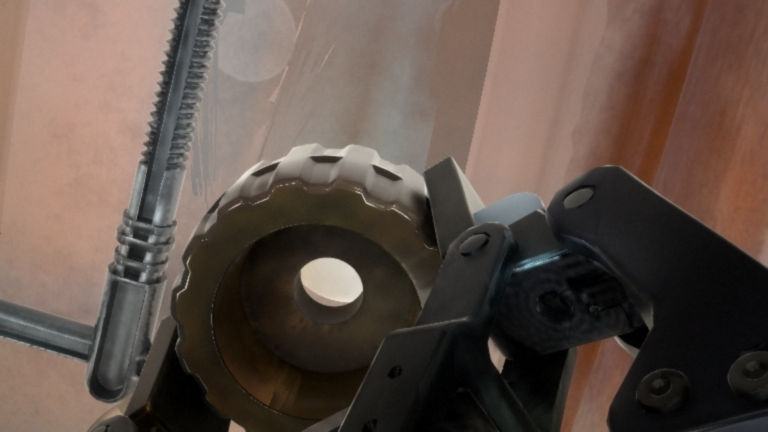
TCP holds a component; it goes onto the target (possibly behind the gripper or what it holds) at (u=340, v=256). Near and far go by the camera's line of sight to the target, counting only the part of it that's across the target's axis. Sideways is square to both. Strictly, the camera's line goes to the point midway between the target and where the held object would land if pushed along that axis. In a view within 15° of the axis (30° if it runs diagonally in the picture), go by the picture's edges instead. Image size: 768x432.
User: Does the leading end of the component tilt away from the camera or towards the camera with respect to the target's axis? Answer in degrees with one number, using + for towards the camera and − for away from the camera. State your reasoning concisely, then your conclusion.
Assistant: Leading end at (333, 273)
30 mm back along its center line: (317, 322)
If it were straight, that would be at (310, 333)
The difference has a component of 12.3 px towards the camera
At about 4.58 px/mm, that's 12.3 / 4.58 = 2.7 mm
Its rear end leans asin(2.7 / 30) = 5° that way, so its leading end points away from the camera
Answer: -5
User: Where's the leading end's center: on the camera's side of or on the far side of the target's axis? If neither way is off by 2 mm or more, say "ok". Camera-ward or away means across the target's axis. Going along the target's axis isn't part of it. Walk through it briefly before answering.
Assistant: Leading end at (333, 273), target at (340, 256)
Gap along the axis ≈ 5.3 mm
Pushed straight on, it lands at (337, 265)
Its miss has a component of 9.8 px away from the camera
Scale that way ≈ 3.91 px/mm
Offset = 9.8 / 3.91 = 2.5 mm
Answer: far side
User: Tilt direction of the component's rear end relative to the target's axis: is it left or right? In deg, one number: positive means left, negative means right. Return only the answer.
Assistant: -1
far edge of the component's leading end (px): (288, 387)
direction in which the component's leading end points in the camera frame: [0.05, -0.25, 0.97]
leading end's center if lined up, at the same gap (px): (337, 264)
